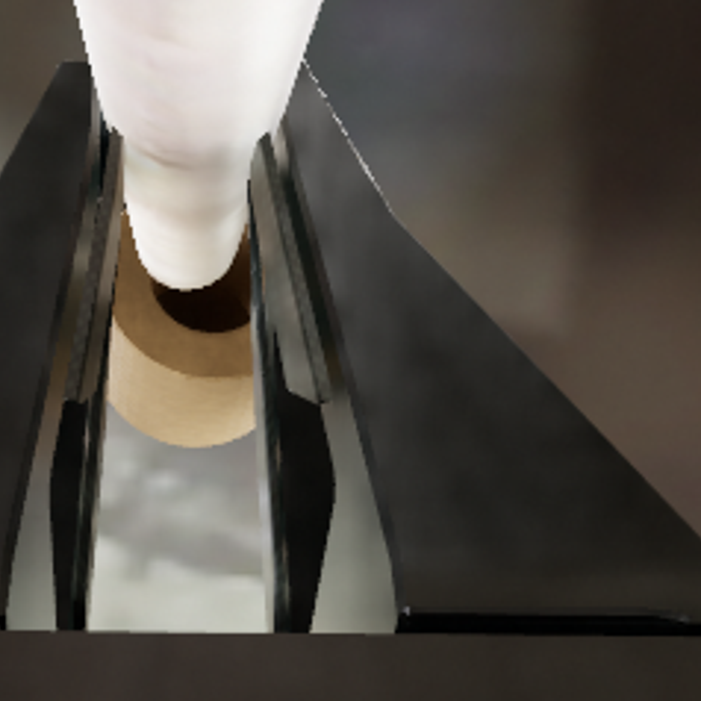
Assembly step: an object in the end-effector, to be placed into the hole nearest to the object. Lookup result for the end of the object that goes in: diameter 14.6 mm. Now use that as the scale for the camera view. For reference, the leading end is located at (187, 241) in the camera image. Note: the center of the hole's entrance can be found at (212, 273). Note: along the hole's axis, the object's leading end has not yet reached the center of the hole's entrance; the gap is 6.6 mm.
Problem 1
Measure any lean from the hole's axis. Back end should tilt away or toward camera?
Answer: away
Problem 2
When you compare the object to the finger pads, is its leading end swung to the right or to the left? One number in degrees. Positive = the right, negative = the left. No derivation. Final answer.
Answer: 1.0
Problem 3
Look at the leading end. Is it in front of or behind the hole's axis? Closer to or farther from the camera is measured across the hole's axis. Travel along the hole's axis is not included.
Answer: Behind
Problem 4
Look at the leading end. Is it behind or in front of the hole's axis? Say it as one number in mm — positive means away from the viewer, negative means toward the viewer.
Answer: 1.0
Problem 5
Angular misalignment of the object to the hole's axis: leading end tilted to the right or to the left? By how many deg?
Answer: 1.6° right
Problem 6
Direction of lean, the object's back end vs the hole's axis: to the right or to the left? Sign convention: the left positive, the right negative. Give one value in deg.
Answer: 1.6
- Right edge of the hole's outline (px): (273, 287)
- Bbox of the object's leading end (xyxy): [137, 193, 237, 291]
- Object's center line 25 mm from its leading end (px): (189, 195)
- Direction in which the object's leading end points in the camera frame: [-0.05, 0.23, 0.97]
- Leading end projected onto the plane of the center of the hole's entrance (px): (183, 260)
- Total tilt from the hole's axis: 11.2°
